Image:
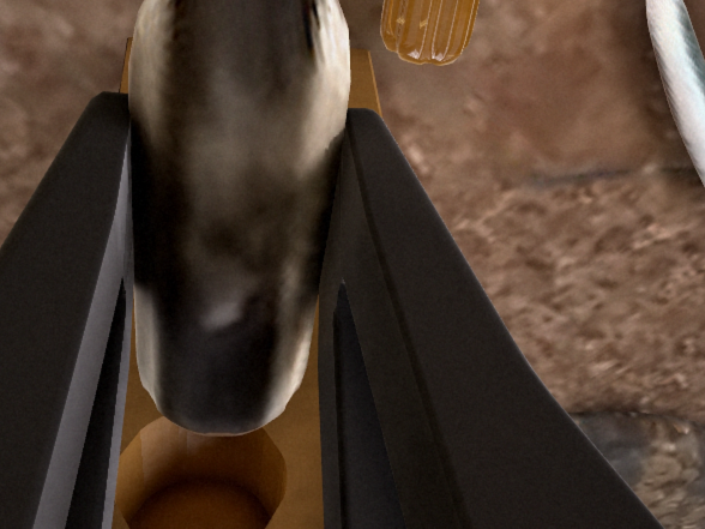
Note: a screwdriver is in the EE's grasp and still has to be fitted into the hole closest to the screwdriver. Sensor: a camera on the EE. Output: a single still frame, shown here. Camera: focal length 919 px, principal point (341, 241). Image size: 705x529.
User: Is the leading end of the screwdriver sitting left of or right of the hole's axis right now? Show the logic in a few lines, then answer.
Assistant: Leading end at (221, 387), hole at (201, 476)
Gap along the axis ≈ 17.3 mm
Pushed straight in, it lands at (218, 473)
Its miss has a component of 17.8 px right
Scale that way ≈ 8.16 px/mm
Offset = 17.8 / 8.16 = 2.2 mm
Answer: Right
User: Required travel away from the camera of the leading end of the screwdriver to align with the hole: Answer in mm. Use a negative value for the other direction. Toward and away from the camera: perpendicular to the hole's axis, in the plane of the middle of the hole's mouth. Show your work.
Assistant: Leading end at (221, 387), hole at (201, 476)
Gap along the axis ≈ 17.3 mm
Pushed straight in, it lands at (218, 473)
Its miss has a component of 3.5 px away from the camera
Scale that way ≈ 7.07 px/mm
Offset = 3.5 / 7.07 = 0.5 mm
Answer: -0.5
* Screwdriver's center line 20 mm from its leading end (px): (227, 260)
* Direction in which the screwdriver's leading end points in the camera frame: [-0.12, 0.72, 0.68]
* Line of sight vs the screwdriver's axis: 37°
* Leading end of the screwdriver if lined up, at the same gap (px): (201, 391)
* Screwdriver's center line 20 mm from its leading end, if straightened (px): (225, 261)
